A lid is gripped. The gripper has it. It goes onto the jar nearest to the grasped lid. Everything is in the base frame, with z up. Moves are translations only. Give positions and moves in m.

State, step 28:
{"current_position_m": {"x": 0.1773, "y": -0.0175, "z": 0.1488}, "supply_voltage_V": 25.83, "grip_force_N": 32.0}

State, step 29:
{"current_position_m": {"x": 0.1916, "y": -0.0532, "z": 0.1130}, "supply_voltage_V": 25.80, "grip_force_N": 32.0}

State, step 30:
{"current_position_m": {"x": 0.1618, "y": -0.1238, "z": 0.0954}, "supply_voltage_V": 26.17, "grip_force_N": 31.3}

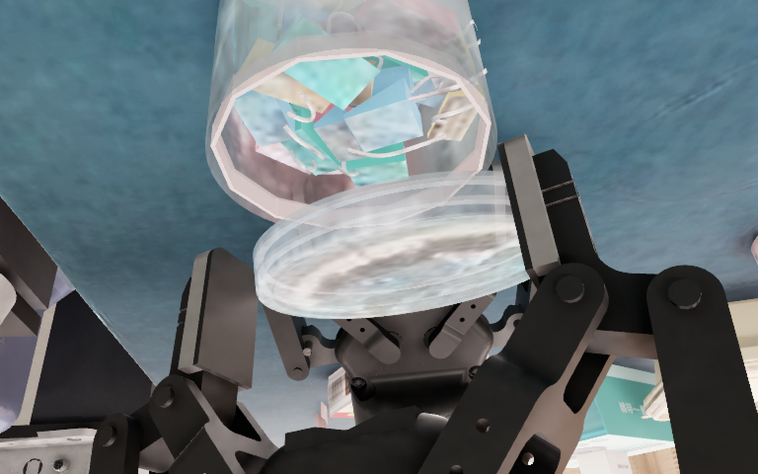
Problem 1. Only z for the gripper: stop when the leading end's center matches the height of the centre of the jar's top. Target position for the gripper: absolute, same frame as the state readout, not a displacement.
{"x": 0.1618, "y": -0.1238, "z": 0.0665}
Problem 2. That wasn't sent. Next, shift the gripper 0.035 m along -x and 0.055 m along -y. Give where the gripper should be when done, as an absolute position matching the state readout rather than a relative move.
{"x": 0.1268, "y": -0.1788, "z": 0.0954}
